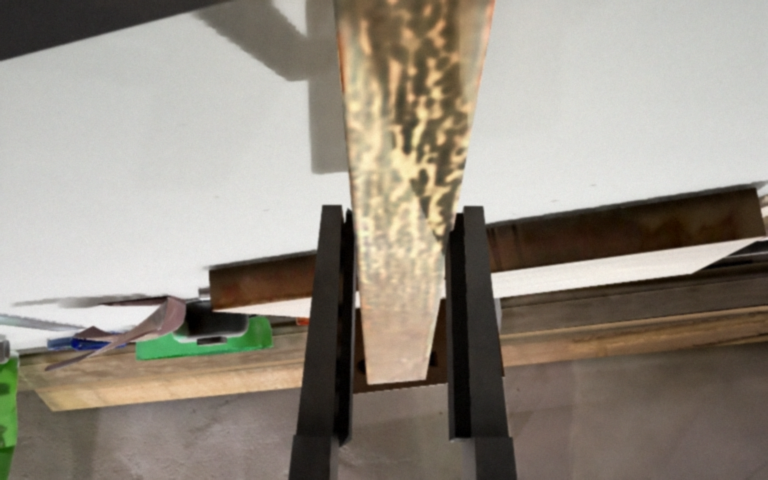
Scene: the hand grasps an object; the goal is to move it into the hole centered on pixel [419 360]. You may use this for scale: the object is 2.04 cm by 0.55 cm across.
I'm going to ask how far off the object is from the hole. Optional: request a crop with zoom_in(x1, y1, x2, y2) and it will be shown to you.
zoom_in(310, 250, 530, 470)
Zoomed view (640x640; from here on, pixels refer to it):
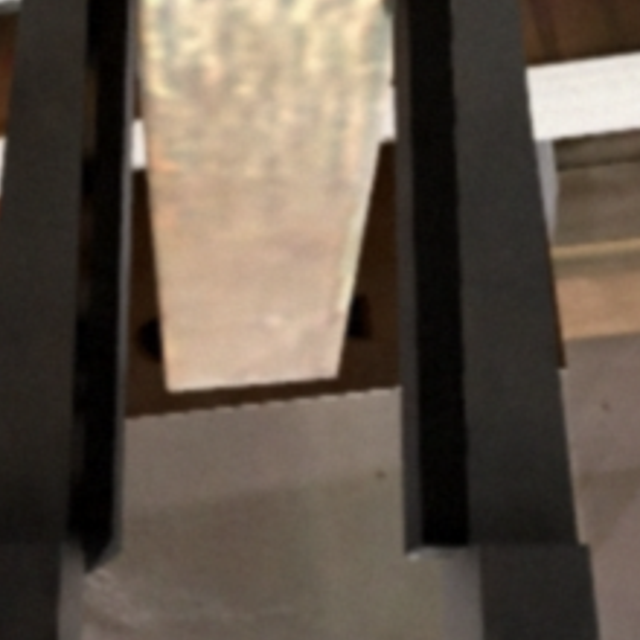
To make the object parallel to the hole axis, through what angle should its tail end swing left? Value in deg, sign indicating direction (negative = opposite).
1
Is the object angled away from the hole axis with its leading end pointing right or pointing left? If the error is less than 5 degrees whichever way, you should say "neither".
neither
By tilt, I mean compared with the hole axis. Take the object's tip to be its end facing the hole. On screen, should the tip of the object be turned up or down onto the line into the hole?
up
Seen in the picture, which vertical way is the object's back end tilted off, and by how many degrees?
Up, 19°
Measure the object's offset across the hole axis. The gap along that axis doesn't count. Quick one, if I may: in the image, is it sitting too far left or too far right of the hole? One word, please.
left
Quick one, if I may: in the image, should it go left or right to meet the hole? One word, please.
right
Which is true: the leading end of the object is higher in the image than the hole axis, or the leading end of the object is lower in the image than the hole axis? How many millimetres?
1.8 mm lower
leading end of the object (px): (249, 362)
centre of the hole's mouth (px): (317, 322)
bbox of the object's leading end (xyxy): [163, 333, 337, 392]
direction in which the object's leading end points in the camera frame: [0.00, 0.48, 0.88]
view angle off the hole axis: 2 degrees
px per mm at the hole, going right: 4.2
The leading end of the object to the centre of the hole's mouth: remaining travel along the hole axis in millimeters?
Hard to tell when looking along the axis: about 202 to 249 mm. A look from the side would help.
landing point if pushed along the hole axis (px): (243, 330)
